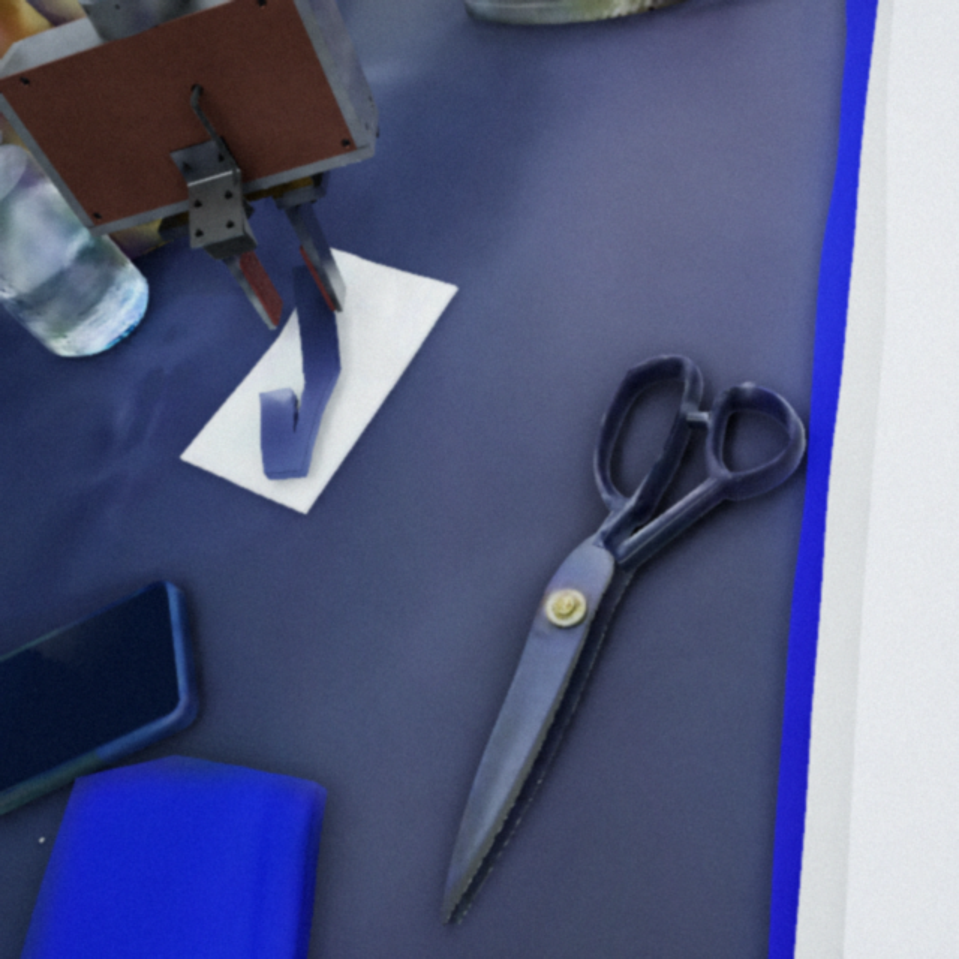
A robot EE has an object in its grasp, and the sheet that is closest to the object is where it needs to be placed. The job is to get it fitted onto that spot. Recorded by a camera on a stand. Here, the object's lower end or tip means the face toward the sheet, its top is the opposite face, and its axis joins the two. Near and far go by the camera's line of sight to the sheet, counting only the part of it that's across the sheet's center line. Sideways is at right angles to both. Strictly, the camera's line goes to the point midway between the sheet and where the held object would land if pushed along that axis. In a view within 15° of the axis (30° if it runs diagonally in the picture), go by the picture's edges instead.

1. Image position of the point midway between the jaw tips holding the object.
(307, 307)

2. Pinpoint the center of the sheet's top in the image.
(318, 364)

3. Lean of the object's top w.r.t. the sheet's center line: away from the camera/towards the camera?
towards

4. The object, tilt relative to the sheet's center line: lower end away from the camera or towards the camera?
away

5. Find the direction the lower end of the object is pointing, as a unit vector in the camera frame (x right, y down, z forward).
[0.28, 0.53, 0.80]

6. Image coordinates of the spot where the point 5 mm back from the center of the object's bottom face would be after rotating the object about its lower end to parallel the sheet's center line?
(302, 360)

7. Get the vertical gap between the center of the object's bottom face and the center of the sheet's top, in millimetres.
7.9 mm

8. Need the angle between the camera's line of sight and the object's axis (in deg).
48 deg

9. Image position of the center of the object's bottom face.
(307, 366)

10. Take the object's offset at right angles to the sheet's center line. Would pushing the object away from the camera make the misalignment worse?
No

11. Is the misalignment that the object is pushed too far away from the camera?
No

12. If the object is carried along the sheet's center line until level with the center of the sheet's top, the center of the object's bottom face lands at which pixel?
(313, 376)
